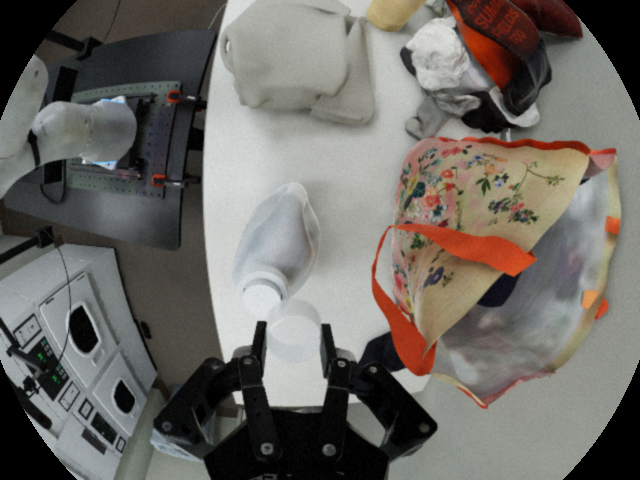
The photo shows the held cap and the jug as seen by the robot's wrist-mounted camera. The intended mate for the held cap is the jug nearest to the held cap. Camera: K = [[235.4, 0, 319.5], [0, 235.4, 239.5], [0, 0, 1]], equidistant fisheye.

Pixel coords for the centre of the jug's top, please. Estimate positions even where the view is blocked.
(261, 301)

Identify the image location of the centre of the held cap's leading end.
(293, 323)

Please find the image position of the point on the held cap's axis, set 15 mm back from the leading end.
(293, 332)

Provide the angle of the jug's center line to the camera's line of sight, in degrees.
34

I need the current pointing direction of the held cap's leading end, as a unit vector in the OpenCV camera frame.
[-0.11, -0.15, 0.98]

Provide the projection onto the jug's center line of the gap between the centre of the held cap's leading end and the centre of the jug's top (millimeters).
51.1

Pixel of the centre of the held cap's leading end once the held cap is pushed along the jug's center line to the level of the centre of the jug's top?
(292, 291)

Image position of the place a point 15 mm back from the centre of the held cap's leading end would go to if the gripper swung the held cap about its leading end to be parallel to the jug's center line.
(293, 335)

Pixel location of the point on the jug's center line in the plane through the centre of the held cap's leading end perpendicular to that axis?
(255, 333)

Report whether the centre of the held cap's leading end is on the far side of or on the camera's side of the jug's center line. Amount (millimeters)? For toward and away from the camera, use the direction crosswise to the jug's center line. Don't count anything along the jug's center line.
15.8 mm to the camera's side

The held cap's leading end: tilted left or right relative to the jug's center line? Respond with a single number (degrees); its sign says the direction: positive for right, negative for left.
2

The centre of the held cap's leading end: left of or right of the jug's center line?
right

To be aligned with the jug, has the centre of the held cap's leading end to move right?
no

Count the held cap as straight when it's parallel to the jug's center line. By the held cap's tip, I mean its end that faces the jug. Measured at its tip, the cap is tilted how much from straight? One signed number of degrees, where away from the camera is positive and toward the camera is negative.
+10°
